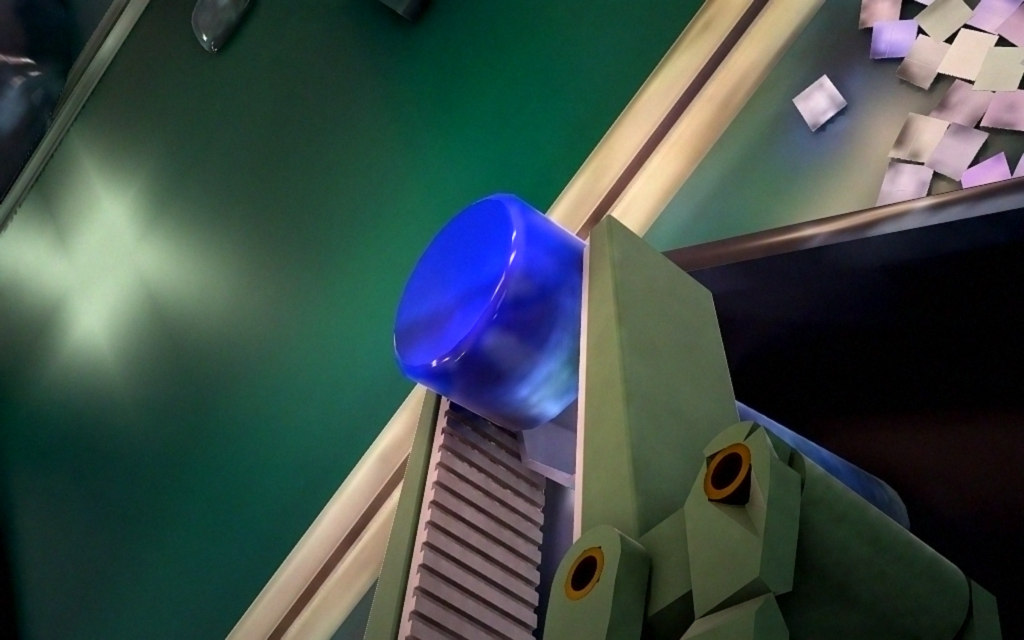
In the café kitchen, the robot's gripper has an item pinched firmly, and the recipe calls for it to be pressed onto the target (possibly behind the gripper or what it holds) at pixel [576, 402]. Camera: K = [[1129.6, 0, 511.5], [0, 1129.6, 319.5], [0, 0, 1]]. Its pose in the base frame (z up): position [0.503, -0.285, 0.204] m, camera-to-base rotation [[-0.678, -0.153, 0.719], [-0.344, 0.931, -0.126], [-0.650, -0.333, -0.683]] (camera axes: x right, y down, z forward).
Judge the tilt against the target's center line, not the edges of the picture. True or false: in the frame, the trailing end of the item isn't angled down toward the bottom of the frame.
True
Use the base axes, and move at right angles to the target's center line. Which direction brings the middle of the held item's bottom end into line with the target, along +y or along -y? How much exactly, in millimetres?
+y, 8.8 mm
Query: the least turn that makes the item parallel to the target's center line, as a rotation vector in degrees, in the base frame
[-5, -13, 0]
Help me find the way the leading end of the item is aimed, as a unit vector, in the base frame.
[-0.22, 0.09, -0.97]
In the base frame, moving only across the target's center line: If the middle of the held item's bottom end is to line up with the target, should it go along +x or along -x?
-x
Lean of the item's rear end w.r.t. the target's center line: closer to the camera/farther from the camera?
farther
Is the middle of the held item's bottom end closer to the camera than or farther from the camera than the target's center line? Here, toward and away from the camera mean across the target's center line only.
farther
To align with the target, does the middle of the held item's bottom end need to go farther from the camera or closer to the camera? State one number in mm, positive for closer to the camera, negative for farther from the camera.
8.1
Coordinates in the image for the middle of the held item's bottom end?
[549, 338]
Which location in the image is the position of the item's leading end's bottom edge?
[500, 427]
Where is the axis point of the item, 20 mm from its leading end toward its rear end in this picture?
[459, 285]
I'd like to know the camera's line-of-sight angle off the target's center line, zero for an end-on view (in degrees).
42.2°
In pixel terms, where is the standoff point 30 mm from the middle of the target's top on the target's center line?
[453, 345]
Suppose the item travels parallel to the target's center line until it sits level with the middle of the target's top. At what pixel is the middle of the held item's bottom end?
[564, 346]
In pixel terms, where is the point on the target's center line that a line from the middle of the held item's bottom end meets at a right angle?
[560, 395]
